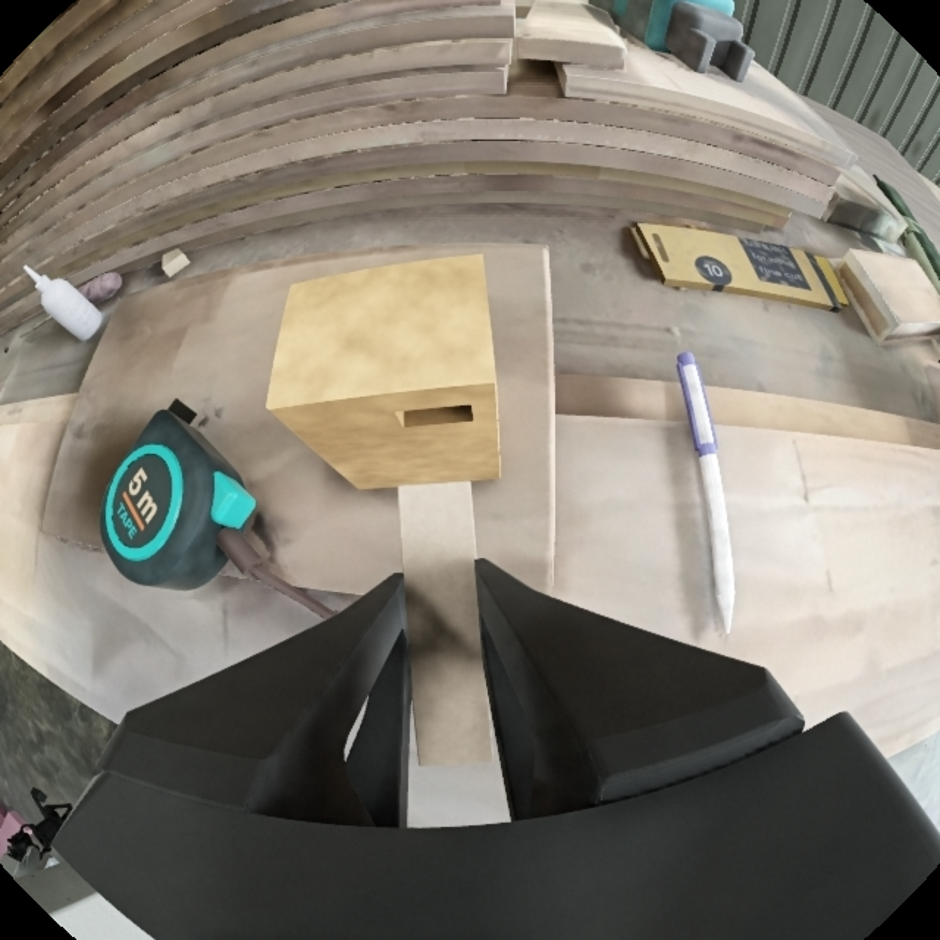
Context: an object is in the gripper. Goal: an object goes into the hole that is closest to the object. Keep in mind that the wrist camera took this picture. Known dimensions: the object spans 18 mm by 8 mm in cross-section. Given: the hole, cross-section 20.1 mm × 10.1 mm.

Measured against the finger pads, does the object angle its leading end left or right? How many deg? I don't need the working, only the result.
Left, 0.1 degrees
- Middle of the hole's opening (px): (435, 416)
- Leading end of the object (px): (434, 486)
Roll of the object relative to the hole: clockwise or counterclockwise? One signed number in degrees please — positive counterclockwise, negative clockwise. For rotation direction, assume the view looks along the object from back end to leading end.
-7.3
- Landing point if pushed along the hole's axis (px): (432, 416)
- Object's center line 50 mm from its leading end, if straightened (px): (443, 688)
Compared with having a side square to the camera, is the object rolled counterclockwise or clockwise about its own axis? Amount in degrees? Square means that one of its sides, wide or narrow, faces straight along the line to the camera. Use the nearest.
Counterclockwise, 1.0 degrees
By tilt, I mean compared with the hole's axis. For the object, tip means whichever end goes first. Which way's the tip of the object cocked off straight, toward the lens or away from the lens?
Toward
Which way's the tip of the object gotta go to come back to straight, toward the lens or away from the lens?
Away
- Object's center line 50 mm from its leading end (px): (449, 686)
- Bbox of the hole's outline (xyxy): [394, 404, 473, 427]
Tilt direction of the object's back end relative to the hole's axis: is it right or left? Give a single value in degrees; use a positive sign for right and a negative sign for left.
+1.5
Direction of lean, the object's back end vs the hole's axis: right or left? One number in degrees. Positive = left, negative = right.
-1.5
